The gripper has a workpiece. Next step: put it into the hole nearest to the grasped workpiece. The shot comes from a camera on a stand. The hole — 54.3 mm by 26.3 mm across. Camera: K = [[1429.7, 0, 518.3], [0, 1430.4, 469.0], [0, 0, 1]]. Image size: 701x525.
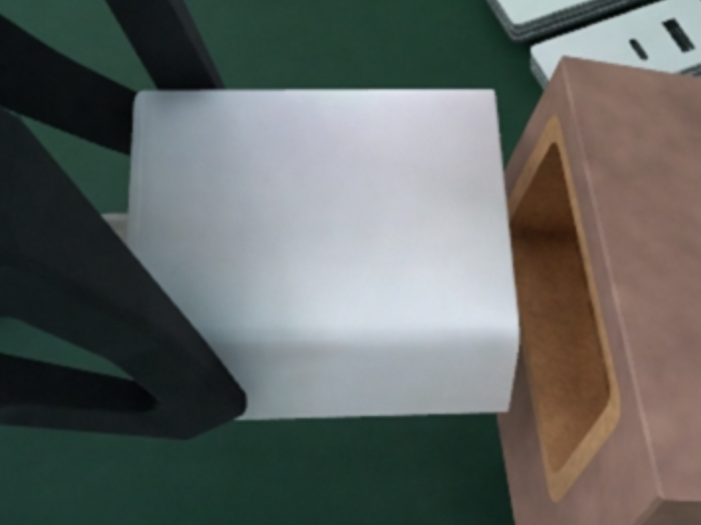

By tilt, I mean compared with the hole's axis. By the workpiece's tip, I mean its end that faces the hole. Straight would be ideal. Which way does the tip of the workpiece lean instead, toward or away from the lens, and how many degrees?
Toward the lens, 14°

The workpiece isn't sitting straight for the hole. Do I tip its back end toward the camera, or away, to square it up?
Toward

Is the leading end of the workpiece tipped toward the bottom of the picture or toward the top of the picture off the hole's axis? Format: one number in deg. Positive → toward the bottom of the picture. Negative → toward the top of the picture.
-6

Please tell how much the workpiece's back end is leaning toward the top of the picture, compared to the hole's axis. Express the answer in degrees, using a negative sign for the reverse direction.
-6

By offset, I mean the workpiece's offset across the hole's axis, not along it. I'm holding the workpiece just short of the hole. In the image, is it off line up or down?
up

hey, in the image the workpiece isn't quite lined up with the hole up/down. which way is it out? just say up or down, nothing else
up

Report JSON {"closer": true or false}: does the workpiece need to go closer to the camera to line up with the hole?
{"closer": true}

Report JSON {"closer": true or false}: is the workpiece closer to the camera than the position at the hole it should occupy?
{"closer": false}

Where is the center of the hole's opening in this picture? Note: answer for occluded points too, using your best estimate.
[554, 306]

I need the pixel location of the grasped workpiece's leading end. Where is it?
[500, 249]

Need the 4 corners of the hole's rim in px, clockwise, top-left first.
[555, 134], [613, 398], [552, 481], [505, 229]

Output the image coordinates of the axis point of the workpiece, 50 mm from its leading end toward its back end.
[210, 254]

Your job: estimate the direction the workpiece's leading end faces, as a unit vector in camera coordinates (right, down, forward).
[0.99, -0.03, 0.12]

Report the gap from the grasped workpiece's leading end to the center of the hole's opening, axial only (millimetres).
7 mm

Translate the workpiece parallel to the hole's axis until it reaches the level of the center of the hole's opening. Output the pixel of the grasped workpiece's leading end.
[539, 253]
